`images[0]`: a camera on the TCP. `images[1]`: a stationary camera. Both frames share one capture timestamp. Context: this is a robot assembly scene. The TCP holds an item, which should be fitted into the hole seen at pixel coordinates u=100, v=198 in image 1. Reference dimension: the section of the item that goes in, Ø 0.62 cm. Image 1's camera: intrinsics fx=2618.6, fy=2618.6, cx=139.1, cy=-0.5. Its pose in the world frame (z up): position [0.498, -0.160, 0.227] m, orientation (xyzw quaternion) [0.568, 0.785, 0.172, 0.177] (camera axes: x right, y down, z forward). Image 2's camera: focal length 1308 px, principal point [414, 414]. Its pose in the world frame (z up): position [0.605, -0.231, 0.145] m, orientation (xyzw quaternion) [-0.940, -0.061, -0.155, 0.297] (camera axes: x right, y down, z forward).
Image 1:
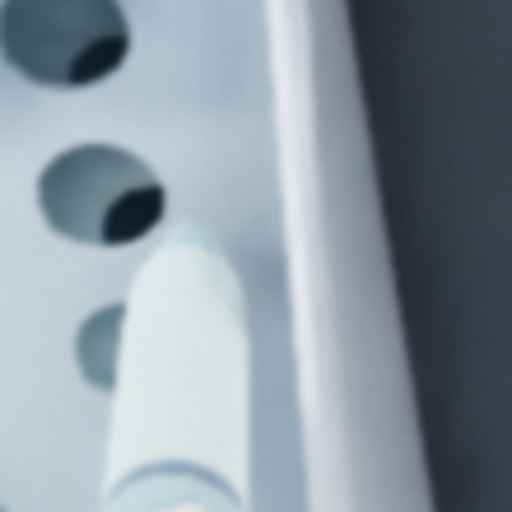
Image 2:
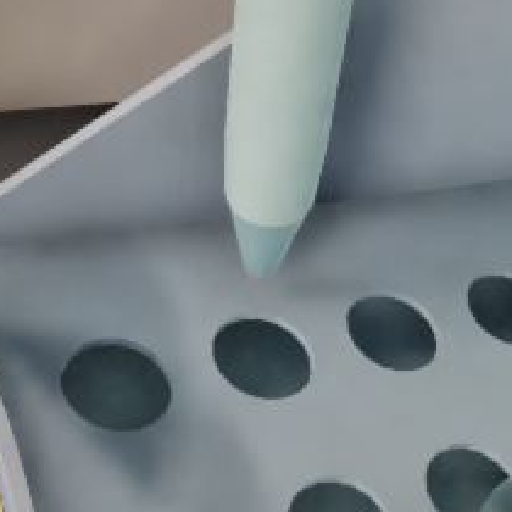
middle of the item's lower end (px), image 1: [190, 227]
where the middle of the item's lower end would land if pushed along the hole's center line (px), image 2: [251, 296]
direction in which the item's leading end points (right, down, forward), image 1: [0.04, -0.34, 0.94]
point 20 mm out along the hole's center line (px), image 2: [311, 241]
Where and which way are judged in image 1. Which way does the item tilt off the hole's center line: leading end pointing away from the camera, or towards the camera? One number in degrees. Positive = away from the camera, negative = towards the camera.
9
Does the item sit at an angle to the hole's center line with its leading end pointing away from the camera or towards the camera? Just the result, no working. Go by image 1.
away
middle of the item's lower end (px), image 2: [258, 277]
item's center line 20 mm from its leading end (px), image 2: [275, 149]
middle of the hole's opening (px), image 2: [263, 355]
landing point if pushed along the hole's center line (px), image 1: [193, 206]
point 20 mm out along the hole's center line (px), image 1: [77, 328]
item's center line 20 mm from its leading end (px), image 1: [185, 330]
